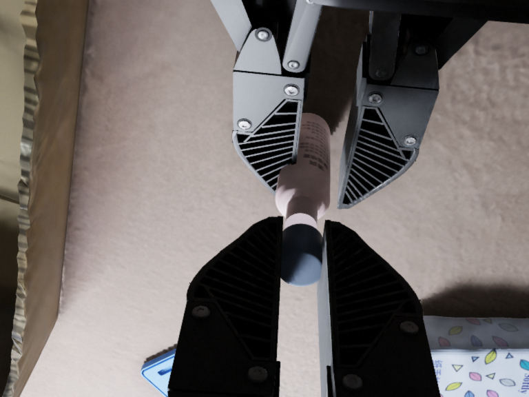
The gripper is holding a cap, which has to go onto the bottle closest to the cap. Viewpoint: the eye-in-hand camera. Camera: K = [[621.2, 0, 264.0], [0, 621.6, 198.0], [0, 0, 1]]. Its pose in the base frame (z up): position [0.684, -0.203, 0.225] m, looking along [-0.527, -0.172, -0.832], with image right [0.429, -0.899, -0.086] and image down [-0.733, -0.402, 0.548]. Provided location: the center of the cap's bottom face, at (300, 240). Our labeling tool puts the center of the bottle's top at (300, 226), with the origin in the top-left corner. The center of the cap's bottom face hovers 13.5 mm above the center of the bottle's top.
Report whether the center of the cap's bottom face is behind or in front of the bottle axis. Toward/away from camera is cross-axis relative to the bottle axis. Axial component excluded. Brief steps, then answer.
Leading end at (300, 240), bottle at (300, 226)
Gap along the axis ≈ 13.5 mm
Pushed straight on, it lands at (302, 217)
Its miss has a component of 8.9 px toward the viewer
Scale that way ≈ 2.31 px/mm
Offset = 8.9 / 2.31 = 3.9 mm
=> In front
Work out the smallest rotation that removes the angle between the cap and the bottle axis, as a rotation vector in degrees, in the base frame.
[-1, -2, 0]
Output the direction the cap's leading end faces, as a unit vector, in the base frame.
[-0.03, 0.02, -1.00]
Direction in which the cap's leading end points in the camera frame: [0.05, -0.54, 0.84]
